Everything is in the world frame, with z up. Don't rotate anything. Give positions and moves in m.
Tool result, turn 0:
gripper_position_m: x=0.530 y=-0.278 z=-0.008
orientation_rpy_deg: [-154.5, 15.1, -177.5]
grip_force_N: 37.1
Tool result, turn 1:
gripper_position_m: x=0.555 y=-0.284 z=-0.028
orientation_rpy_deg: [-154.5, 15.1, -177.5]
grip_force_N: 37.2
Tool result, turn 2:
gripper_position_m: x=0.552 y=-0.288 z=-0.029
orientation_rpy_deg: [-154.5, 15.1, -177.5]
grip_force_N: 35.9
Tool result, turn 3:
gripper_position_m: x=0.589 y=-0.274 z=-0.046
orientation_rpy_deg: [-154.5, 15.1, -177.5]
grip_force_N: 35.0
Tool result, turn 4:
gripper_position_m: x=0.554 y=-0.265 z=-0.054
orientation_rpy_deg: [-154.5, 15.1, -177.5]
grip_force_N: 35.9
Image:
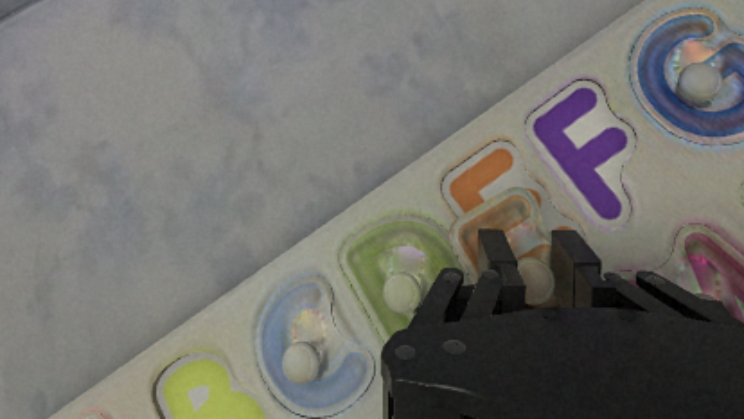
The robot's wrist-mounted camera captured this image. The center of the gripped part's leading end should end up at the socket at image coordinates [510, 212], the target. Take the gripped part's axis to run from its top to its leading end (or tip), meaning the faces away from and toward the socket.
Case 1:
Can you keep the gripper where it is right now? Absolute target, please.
x=0.554 y=-0.265 z=-0.054
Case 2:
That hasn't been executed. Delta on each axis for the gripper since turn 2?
x=0.002 y=0.023 z=-0.025
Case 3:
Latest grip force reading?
35.9 N
